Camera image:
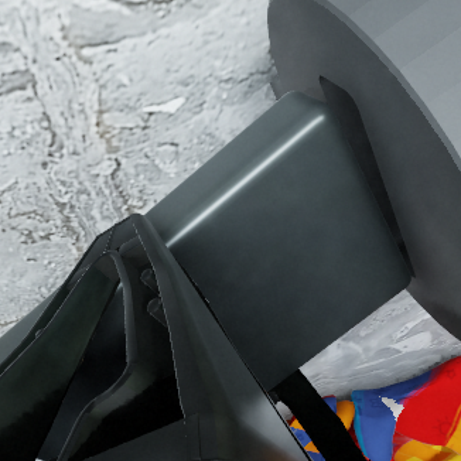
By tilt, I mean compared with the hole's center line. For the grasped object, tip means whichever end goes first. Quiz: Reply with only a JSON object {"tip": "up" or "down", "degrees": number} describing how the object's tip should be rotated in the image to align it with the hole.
{"tip": "down", "degrees": 5}
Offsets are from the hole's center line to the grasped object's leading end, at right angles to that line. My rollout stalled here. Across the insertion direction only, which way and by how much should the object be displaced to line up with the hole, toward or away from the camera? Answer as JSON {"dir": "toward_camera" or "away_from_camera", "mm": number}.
{"dir": "away_from_camera", "mm": 5.9}
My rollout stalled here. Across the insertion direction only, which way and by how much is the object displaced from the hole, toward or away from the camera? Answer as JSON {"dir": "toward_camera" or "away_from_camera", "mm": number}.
{"dir": "toward_camera", "mm": 5.9}
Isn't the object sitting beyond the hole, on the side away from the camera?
No
